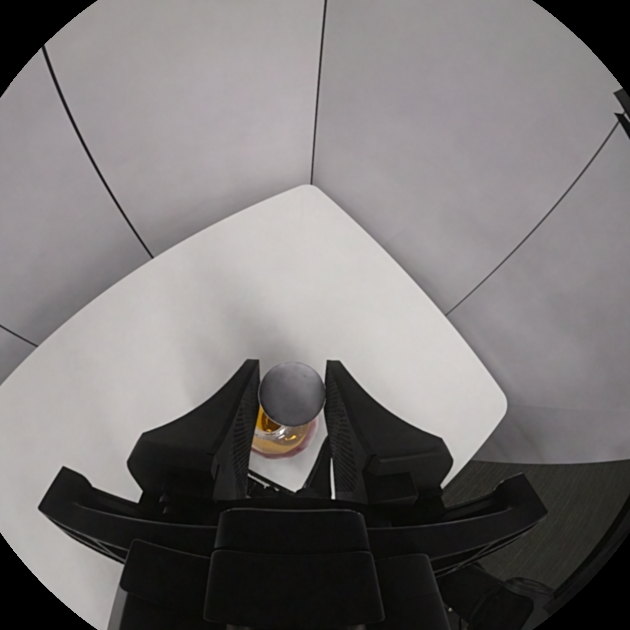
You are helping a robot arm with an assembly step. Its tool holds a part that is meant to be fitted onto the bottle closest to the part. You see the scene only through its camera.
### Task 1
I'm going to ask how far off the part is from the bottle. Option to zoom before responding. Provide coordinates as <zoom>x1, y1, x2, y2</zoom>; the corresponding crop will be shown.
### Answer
<zoom>150, 290, 350, 490</zoom>
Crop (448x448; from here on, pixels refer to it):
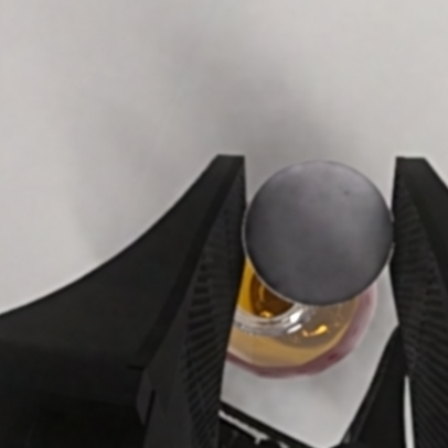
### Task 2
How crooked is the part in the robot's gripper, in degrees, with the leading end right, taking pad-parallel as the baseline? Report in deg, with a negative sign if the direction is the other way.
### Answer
2
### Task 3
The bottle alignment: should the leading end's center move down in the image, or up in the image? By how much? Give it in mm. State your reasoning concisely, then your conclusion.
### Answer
Leading end at (319, 238), bottle at (258, 275)
Gap along the axis ≈ 13.8 mm
Pushed straight on, it lands at (321, 245)
Its miss has a component of 32.3 px up in the image
Scale that way ≈ 4.1 px/mm
Offset = 32.3 / 4.1 = 7.9 mm
=> 7.9 mm down
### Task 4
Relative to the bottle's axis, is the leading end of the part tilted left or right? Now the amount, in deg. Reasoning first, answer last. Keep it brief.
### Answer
Leading end at (319, 238)
10 mm back along its center line: (318, 232)
If it were straight, that would be at (318, 232)
The difference has a component of 0.3 px left
At about 4.99 px/mm, that's 0.3 / 4.99 = 0.1 mm
Its rear end leans asin(0.1 / 10) = 1° that way, so its leading end points right
=> 1 degree right
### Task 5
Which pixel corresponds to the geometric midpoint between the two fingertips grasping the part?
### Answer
(320, 193)
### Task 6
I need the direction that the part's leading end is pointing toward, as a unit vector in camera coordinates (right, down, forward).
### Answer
[-0.05, 0.41, 0.91]
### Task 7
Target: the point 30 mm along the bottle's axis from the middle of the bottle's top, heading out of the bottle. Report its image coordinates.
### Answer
(239, 265)
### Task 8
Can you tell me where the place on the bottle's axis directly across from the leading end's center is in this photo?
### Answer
(251, 271)
